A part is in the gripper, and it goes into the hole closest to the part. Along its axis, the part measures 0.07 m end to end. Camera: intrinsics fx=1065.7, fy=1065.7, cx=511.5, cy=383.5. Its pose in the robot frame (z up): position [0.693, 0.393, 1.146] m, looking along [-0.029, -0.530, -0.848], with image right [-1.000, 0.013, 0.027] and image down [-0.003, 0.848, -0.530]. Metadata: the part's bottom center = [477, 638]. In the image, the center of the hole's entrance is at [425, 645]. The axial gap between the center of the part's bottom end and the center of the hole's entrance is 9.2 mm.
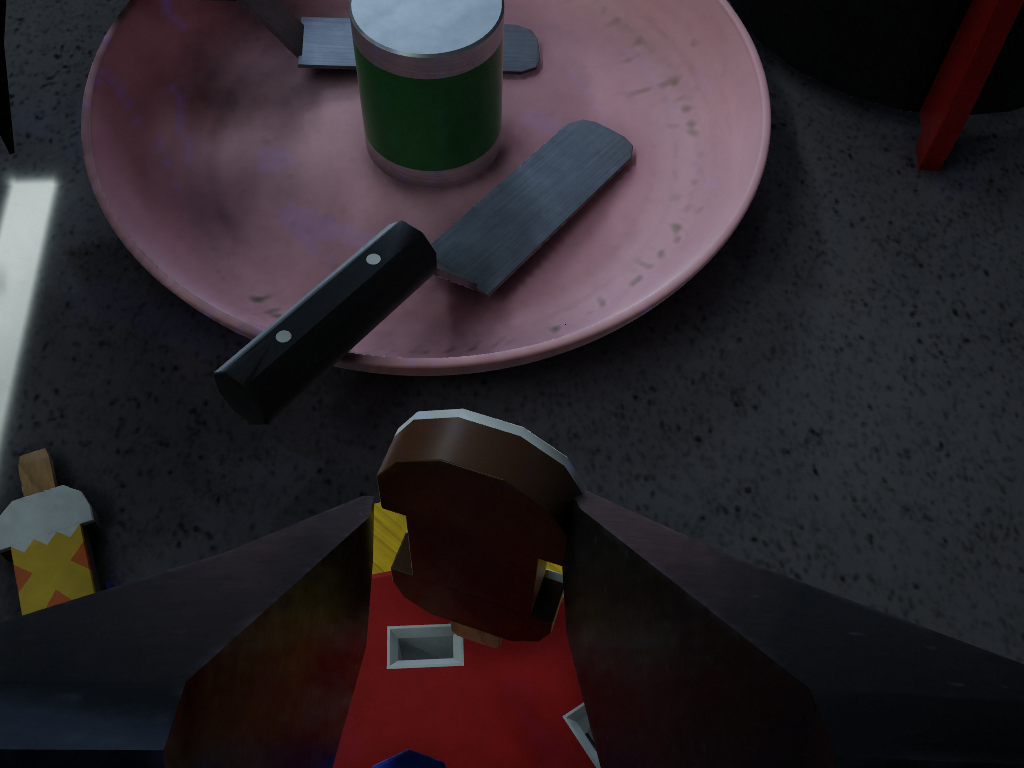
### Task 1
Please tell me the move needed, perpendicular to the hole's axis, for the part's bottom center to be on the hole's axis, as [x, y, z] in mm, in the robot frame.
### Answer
[9.6, -1.8, 0.0]
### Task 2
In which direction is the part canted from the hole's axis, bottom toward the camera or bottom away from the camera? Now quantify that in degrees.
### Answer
Toward, 1 deg
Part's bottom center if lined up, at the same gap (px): [423, 629]
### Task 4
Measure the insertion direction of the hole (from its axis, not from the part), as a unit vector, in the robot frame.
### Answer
[0.00, 0.00, -1.00]
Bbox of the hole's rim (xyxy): [392, 629, 457, 663]
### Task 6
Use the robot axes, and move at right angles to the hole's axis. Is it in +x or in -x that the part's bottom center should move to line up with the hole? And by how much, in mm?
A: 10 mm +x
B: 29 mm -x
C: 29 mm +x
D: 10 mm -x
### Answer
A
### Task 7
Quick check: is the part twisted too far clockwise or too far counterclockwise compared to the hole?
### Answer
clockwise
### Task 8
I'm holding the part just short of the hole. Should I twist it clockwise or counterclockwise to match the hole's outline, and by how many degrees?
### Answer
Counterclockwise, 21 degrees.
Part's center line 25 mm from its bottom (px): [478, 584]
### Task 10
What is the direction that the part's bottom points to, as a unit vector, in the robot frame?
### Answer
[0.01, 0.01, -1.00]
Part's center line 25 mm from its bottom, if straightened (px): [477, 586]
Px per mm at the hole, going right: 5.5
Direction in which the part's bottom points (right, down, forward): [-0.04, 0.54, 0.84]
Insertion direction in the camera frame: [-0.03, 0.53, 0.85]
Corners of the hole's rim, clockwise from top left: [393, 631], [457, 629], [457, 660], [392, 663]
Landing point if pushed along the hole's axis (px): [477, 655]
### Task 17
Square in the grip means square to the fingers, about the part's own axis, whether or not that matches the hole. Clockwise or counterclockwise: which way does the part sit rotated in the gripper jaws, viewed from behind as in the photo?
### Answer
Clockwise
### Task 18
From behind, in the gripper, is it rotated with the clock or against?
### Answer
with
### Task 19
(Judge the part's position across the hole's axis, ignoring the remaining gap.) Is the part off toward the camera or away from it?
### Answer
toward
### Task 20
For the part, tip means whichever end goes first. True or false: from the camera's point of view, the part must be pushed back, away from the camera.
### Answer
True
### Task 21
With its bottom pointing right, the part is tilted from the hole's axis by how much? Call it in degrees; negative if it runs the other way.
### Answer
-1
